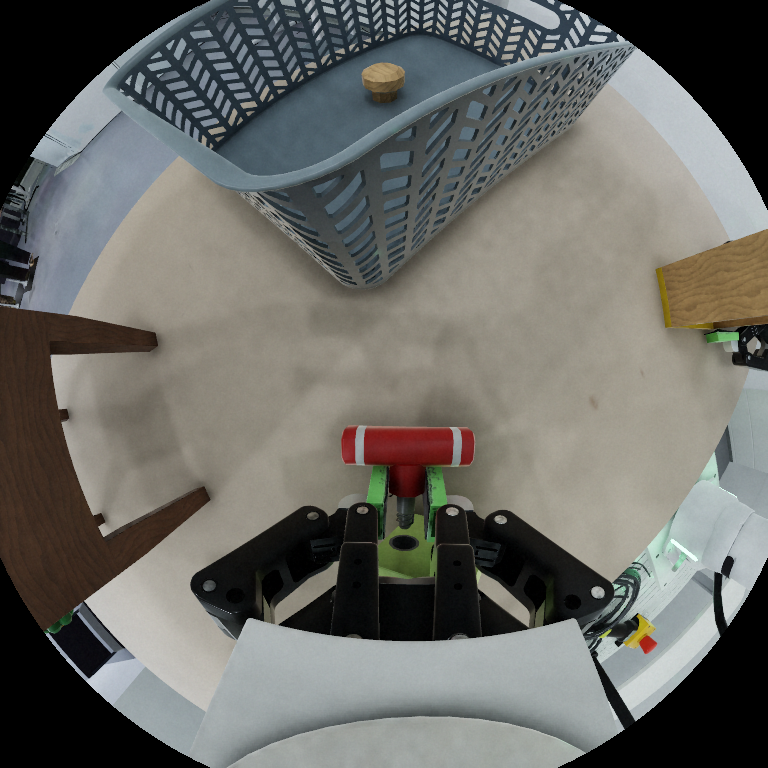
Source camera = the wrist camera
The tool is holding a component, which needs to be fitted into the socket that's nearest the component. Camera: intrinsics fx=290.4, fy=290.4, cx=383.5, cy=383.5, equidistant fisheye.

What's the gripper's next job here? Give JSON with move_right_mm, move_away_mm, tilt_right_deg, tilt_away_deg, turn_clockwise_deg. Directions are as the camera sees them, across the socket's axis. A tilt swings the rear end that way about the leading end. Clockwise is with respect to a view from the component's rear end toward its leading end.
{"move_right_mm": 0.2, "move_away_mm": -1.8, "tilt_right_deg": 1, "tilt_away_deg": 0, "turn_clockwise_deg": 0}
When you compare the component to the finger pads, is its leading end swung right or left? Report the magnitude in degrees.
left, 0.1 degrees
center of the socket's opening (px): [404, 542]
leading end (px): [404, 527]
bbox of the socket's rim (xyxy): [391, 536, 416, 549]
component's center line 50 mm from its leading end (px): [408, 440]
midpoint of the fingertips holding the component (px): [406, 478]
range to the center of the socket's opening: 16.8 cm
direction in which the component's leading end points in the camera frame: [-0.01, 1.00, 0.06]
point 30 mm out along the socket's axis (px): [407, 495]
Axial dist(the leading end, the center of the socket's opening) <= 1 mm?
no
